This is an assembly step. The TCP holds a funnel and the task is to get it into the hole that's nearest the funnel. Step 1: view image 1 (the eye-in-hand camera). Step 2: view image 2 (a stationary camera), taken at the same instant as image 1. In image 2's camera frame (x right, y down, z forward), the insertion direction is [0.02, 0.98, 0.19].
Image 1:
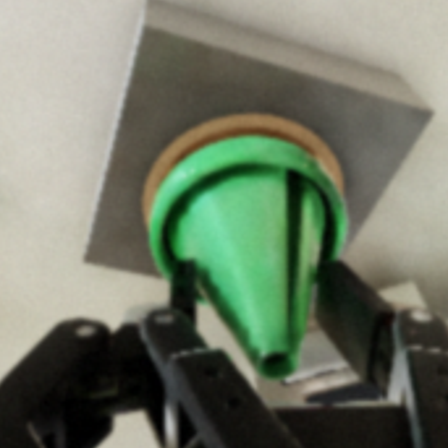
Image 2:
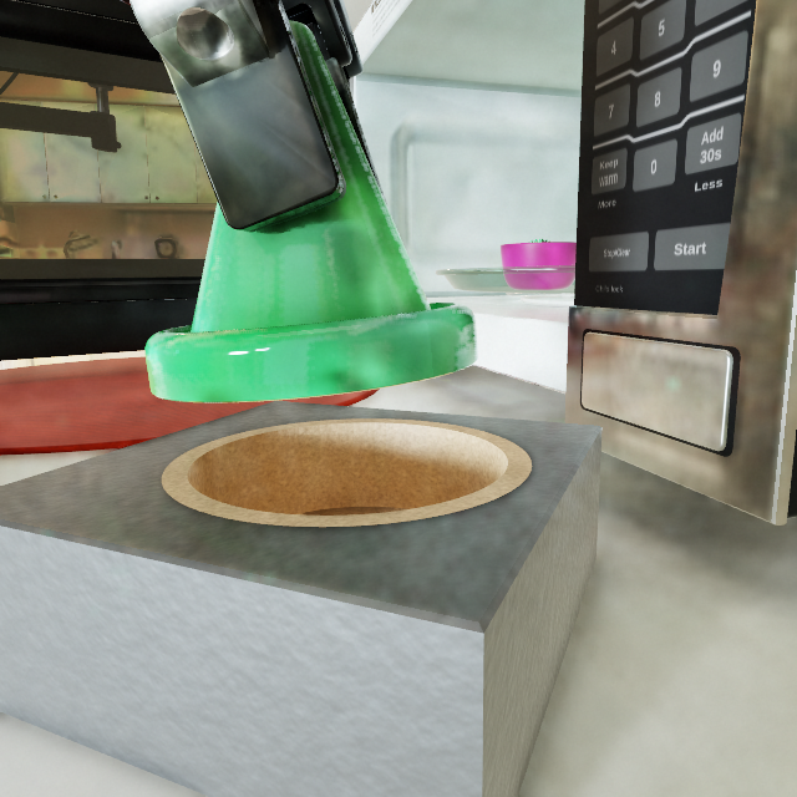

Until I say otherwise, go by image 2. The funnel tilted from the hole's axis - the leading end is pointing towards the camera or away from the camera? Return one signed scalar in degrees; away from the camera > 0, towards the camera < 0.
-1
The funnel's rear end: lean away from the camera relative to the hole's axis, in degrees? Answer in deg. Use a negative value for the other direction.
1
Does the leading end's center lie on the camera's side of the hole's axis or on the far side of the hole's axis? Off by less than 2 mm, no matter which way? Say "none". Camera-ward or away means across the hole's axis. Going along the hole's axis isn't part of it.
none
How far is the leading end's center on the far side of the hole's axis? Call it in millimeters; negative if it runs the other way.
-0.3
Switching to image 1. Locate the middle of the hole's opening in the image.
(242, 205)
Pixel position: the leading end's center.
(245, 223)
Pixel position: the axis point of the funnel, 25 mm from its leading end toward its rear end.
(254, 264)
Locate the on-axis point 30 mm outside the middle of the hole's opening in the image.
(251, 252)
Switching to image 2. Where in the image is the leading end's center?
(319, 370)
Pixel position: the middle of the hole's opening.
(350, 457)
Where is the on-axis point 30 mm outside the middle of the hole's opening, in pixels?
(346, 325)
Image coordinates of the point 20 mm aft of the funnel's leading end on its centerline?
(309, 278)
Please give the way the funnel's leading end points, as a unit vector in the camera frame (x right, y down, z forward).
[0.09, 0.98, 0.18]
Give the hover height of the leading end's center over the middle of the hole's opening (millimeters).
20.3
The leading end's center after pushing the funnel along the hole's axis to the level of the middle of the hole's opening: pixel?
(323, 459)
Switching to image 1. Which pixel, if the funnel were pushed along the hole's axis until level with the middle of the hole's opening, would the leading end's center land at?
(239, 193)
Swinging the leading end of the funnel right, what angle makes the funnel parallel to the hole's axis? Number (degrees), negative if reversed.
1
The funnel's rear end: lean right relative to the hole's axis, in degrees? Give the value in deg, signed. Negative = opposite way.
1
